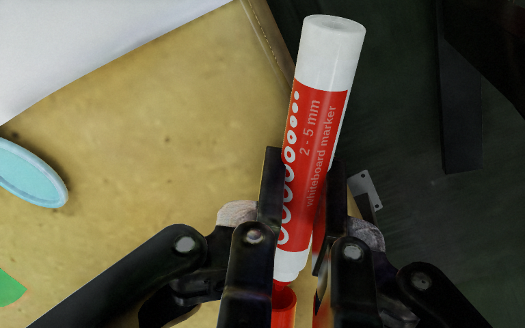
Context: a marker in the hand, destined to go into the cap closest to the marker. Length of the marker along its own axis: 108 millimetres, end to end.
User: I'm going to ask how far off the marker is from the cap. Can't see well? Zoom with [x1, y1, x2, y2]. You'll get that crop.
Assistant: [210, 198, 340, 328]
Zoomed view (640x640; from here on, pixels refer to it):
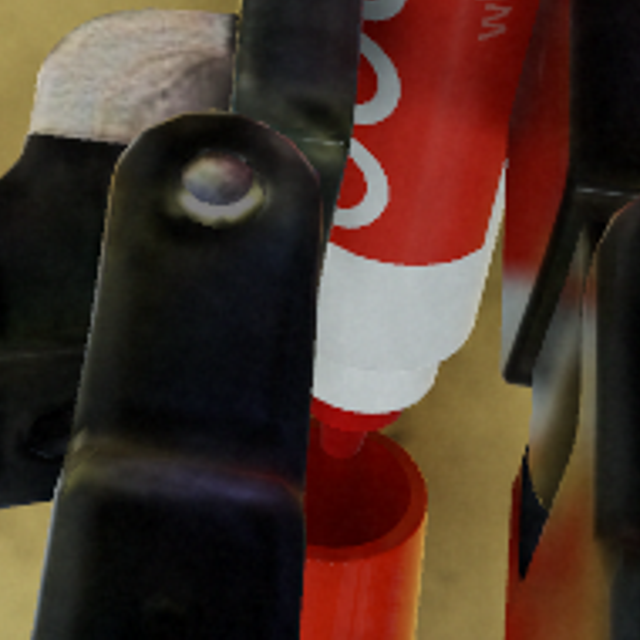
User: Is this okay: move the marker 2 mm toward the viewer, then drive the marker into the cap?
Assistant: Not yet. Tilt the marker's back end 4° to the left, pivoting on its leading end. Then make that move, and push it straight in.
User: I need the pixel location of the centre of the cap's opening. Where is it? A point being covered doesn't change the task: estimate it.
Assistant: (328, 485)
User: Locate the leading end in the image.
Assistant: (340, 444)
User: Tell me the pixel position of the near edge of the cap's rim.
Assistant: (321, 547)
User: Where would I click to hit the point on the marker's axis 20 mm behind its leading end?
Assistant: (379, 261)
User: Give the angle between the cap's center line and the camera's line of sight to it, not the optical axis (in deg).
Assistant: 46
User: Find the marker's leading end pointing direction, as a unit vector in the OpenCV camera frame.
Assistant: [-0.13, 0.85, 0.51]
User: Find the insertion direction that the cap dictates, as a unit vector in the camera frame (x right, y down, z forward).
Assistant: [-0.07, 0.87, 0.48]
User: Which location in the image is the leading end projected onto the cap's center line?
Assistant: (331, 461)
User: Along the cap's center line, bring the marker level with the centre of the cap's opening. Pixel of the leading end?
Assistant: (337, 468)
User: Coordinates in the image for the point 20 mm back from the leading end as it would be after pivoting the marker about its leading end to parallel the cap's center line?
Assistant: (363, 253)
